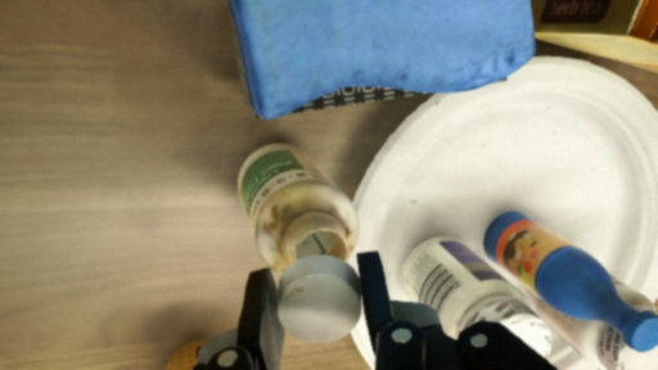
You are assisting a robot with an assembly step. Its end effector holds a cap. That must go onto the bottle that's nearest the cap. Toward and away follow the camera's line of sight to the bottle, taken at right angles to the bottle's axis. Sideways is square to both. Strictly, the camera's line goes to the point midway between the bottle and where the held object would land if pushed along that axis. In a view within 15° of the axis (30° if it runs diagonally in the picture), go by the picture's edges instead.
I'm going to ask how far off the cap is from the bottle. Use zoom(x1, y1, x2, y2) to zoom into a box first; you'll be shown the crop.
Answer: zoom(230, 170, 420, 360)
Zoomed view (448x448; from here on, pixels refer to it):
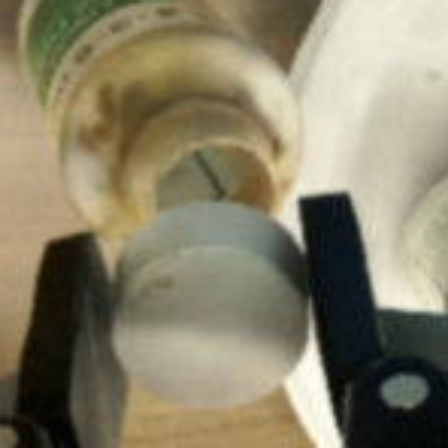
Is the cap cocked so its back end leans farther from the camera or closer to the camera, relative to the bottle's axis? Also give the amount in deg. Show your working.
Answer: Leading end at (210, 281)
10 mm back along its center line: (211, 327)
If it were straight, that would be at (229, 316)
The difference has a component of 2.1 px farther from the camera
At about 6.45 px/mm, that's 2.1 / 6.45 = 0.3 mm
Its back end leans asin(0.3 / 10) = 2° that way, so its leading end points closer to the camera
Answer: 2 degrees farther
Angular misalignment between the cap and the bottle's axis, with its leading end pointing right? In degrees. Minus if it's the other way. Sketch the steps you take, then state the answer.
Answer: Leading end at (210, 281)
10 mm back along its center line: (211, 327)
If it were straight, that would be at (229, 316)
The difference has a component of 21.3 px left
At about 7.58 px/mm, that's 21.3 / 7.58 = 2.8 mm
Its back end leans asin(2.8 / 10) = 16° that way, so its leading end points right
Answer: 16
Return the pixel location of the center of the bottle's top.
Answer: (216, 200)
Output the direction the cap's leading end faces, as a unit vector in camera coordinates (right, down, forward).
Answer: [-0.02, -0.45, 0.90]
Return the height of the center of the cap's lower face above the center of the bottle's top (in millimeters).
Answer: 21.9
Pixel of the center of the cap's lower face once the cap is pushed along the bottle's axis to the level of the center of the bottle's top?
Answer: (176, 216)
